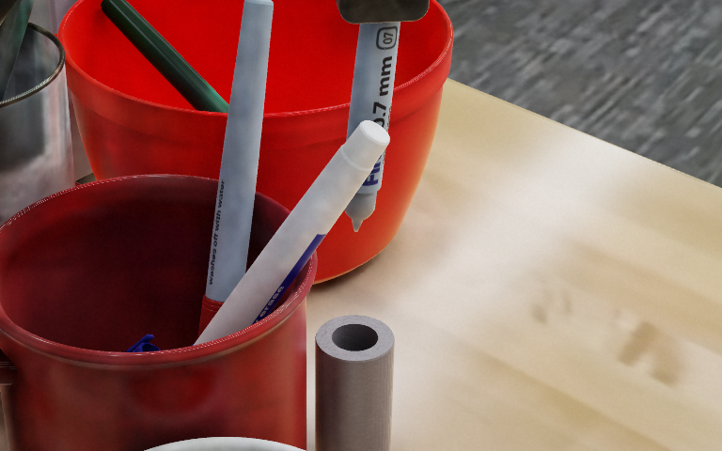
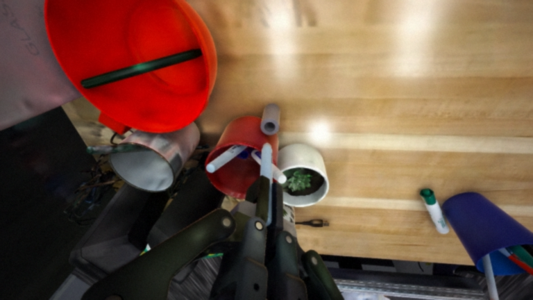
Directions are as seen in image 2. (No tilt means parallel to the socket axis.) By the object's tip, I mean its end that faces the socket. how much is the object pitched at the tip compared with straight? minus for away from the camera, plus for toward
-3°

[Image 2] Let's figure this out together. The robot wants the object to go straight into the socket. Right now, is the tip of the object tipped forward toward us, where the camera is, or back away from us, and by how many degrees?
Back away from us, 3 degrees.

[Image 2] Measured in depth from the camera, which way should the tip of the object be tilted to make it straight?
Toward the camera

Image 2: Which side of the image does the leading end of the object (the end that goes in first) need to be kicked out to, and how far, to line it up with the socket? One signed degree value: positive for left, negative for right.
-4°
